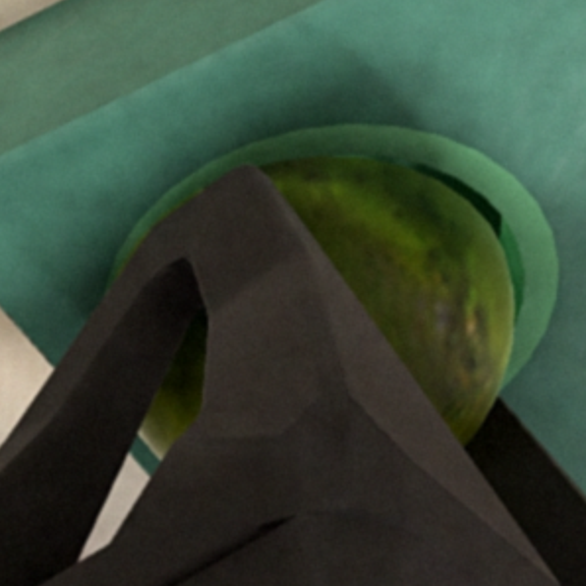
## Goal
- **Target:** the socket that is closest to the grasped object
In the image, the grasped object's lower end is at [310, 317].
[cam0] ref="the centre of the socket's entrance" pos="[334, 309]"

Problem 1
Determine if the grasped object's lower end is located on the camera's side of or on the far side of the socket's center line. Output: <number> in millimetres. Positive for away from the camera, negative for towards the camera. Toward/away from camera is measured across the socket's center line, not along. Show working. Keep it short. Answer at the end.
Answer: Leading end at [310, 317], socket at [334, 309]
Gap along the axis ≈ 7.4 mm
Pushed straight in, it lands at [304, 276]
Its miss has a component of 37.9 px towards the camera
Scale that way ≈ 6.33 px/mm
Offset = 37.9 / 6.33 = 6.0 mm
Final answer: -6.0
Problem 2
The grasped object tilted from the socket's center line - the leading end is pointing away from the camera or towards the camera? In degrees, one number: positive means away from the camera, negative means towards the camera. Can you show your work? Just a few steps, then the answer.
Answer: Leading end at [310, 317]
10 mm back along its center line: [319, 376]
If it were straight, that would be at [319, 378]
The difference has a component of 1.2 px towards the camera
At about 6.63 px/mm, that's 1.2 / 6.63 = 0.2 mm
Its back end leans asin(0.2 / 10) = 1° that way, so its leading end points away from the camera
Final answer: 1
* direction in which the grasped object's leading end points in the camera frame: [-0.13, -0.59, 0.79]
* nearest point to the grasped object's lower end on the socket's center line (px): [341, 351]
